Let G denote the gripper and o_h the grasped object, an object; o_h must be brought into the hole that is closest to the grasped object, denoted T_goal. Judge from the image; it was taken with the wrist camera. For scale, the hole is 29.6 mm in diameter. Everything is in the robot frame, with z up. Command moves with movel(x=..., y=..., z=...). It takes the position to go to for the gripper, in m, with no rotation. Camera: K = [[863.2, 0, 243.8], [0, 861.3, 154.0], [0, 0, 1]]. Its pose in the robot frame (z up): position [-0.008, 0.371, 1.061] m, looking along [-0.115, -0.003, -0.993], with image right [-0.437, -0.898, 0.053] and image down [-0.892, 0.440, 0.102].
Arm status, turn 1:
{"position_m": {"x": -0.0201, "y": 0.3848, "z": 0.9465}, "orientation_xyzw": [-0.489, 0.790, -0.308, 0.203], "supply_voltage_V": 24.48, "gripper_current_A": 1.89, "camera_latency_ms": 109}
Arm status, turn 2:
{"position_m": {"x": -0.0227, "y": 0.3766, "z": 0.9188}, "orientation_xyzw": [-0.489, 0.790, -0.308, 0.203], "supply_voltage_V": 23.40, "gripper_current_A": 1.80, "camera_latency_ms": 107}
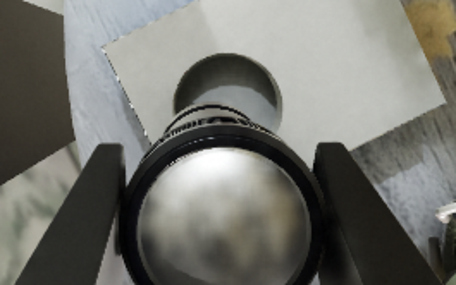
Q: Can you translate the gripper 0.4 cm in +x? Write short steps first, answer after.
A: Now at {"x": -0.0227, "y": 0.3766, "z": 0.9188}
Move by {"x": 0.0040, "y": 0.0000, "z": 0.0000}
x: -0.0227 + 0.0040 = -0.0187
y: 0.3766 + 0.0000 = 0.3766
z: 0.9188 + 0.0000 = 0.9188
Final answer: movel(x=-0.0187, y=0.3766, z=0.9188)
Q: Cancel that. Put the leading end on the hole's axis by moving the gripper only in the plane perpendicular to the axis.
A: movel(x=-0.0140, y=0.3674, z=0.9188)
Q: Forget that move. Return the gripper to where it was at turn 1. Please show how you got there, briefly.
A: Now at {"x": -0.0227, "y": 0.3766, "z": 0.9188}
Move by {"x": 0.0026, "y": 0.0082, "z": 0.0277}
x: -0.0227 + 0.0026 = -0.0201
y: 0.3766 + 0.0082 = 0.3848
z: 0.9188 + 0.0277 = 0.9465
Final answer: movel(x=-0.0201, y=0.3848, z=0.9465)
